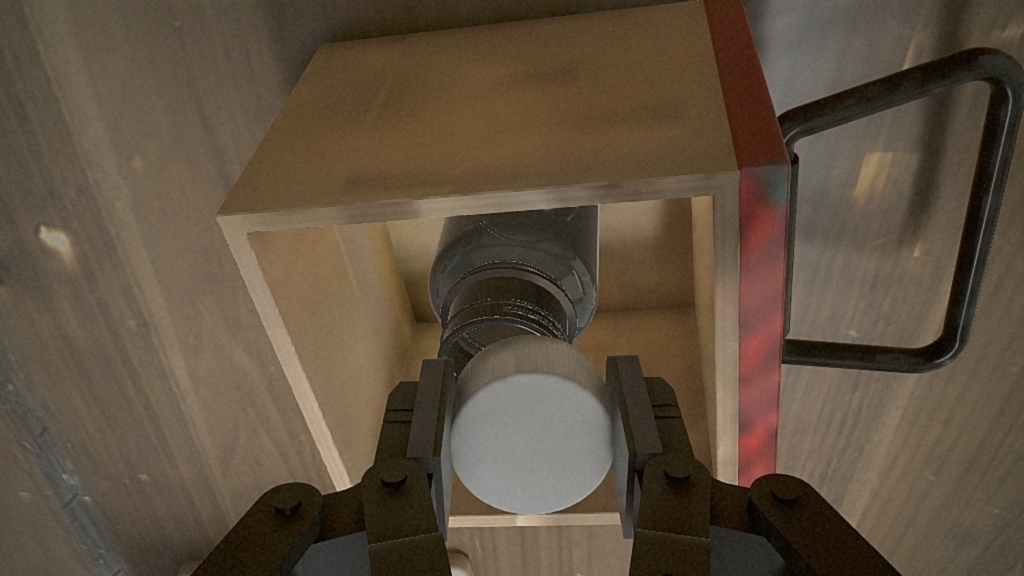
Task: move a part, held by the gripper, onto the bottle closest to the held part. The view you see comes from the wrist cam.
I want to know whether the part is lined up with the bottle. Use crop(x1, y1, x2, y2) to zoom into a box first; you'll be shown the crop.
crop(330, 200, 680, 550)
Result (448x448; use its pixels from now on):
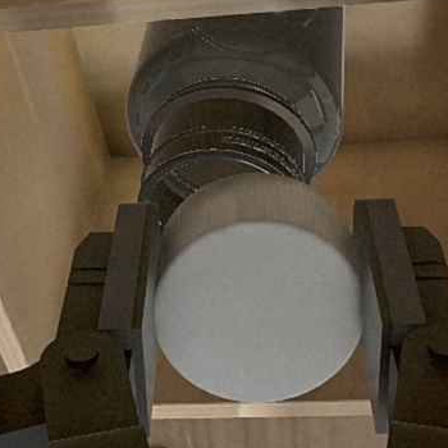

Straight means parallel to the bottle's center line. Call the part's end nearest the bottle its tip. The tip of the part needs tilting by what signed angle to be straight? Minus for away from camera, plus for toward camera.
+18°

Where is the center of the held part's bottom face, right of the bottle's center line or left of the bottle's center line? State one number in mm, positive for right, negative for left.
8

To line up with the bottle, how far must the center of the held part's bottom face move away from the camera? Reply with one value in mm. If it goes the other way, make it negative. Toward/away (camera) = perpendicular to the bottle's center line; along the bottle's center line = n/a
1

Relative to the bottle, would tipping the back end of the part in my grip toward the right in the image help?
No

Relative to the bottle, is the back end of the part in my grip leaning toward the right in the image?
Yes
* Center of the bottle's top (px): (219, 217)
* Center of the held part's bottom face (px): (256, 261)
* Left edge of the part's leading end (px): (157, 252)
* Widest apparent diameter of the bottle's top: 169 px
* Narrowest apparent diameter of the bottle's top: 120 px
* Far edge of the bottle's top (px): (213, 274)
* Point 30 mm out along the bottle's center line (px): (202, 340)
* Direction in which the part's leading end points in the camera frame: [-0.01, -0.37, 0.93]
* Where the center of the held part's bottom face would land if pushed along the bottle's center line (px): (260, 220)
